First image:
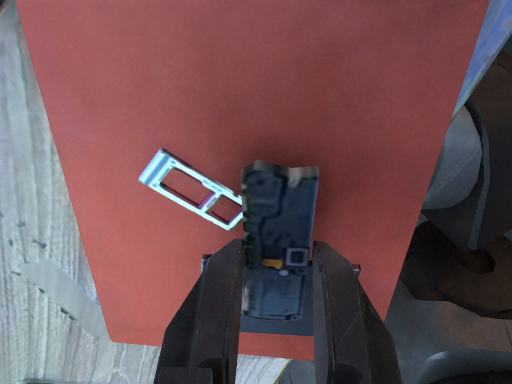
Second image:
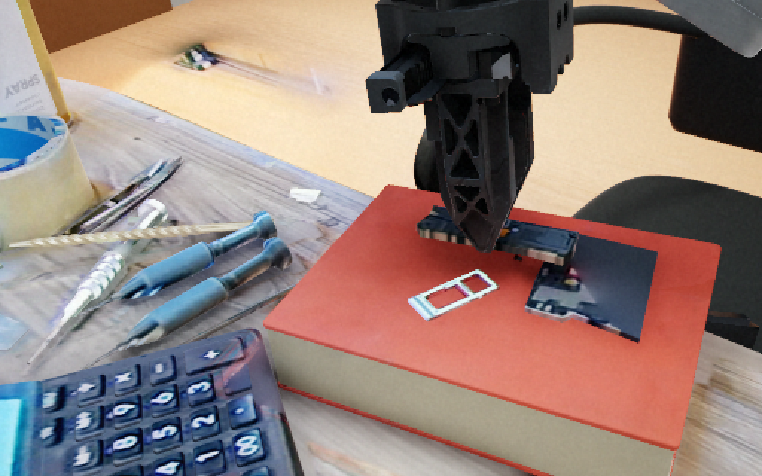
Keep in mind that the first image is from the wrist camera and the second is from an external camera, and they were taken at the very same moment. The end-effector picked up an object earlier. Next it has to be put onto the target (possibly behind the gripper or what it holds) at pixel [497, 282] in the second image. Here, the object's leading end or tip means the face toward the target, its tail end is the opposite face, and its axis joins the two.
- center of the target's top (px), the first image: x=240, y=225
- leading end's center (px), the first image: x=275, y=247
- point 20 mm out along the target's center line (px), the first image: x=234, y=270
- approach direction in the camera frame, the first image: [0.08, -0.64, 0.76]
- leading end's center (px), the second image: x=495, y=237
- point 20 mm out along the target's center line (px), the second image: x=498, y=244
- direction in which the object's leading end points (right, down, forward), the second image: [0.07, 0.82, 0.56]
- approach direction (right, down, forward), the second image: [0.08, 0.81, 0.58]
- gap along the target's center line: 14 mm
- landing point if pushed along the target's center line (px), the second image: x=495, y=263
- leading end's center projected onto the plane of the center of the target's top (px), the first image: x=277, y=216

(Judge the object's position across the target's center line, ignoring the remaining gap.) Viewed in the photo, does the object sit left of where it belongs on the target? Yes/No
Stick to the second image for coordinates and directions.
Yes

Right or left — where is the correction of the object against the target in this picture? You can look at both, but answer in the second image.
Right

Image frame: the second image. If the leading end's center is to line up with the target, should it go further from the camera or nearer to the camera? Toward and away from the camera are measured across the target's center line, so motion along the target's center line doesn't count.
nearer

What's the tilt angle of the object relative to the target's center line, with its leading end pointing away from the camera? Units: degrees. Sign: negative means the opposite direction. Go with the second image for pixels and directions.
-1

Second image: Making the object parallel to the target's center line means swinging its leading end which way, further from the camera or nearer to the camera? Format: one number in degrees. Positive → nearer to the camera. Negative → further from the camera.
-1

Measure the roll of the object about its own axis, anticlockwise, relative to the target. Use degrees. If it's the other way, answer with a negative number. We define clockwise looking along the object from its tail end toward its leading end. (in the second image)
1

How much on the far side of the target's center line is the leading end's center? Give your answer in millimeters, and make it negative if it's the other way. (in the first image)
-6

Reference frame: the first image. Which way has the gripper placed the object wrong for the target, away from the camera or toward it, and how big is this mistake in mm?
Toward the camera, 6 mm.
